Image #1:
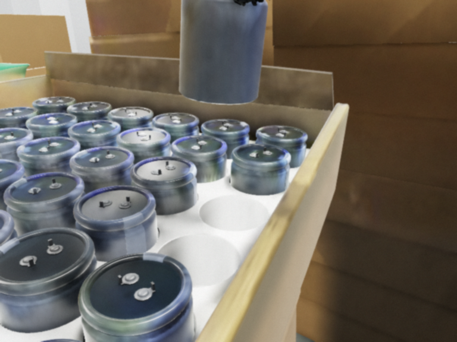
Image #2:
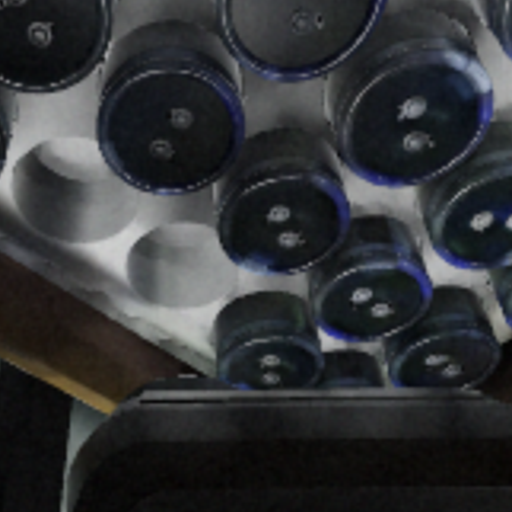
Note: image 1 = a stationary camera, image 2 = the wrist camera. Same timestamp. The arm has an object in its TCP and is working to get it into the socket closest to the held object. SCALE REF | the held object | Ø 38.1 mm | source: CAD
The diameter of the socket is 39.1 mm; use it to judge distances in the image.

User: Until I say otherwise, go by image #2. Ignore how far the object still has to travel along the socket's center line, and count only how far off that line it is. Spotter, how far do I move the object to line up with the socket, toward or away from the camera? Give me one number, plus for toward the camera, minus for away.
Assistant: -9.8 mm
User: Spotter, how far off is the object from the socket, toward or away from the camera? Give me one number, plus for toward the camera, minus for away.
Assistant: +9.8 mm
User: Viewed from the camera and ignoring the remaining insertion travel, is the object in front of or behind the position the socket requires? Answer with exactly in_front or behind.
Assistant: in_front
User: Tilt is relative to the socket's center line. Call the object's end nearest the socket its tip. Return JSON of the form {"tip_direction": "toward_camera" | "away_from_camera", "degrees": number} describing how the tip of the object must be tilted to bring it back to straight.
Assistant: {"tip_direction": "away_from_camera", "degrees": 4}
